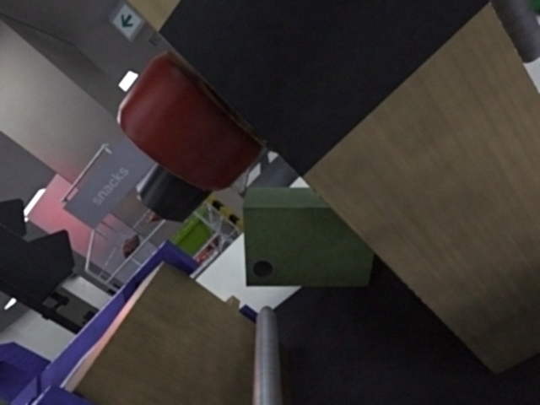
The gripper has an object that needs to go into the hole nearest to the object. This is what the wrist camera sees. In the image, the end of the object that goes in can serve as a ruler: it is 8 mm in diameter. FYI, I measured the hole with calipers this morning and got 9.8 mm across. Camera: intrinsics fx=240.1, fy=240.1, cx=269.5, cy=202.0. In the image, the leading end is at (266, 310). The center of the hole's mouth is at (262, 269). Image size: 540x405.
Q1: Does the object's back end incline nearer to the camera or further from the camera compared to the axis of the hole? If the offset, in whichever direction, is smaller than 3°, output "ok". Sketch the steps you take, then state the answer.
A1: If it were straight, the object would be seen about 45° from end-on
It's seen about 36° from end-on
Its back end leans 45 - 36 = 9° nearer to the camera, so its leading end points further from the camera
=> nearer

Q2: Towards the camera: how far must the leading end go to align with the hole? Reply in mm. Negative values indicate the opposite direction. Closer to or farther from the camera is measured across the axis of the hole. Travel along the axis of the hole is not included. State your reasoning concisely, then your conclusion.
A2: Leading end at (266, 310), hole at (262, 269)
Gap along the axis ≈ 20.2 mm
Pushed straight in, it lands at (266, 279)
Its miss has a component of 9.9 px further from the camera
Scale that way ≈ 1.69 px/mm
Offset = 9.9 / 1.69 = 5.9 mm
=> 5.9

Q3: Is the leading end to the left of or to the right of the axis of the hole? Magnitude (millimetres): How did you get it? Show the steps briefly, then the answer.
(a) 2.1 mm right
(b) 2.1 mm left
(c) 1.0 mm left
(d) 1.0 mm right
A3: Leading end at (266, 310), hole at (262, 269)
Gap along the axis ≈ 20.2 mm
Pushed straight in, it lands at (266, 279)
Its miss has a component of 4.3 px to the right
Scale that way ≈ 2.03 px/mm
Offset = 4.3 / 2.03 = 2.1 mm
=> a
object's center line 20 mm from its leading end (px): (267, 349)
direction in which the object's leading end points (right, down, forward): [-0.02, -0.21, 0.98]
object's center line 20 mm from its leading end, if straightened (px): (266, 356)
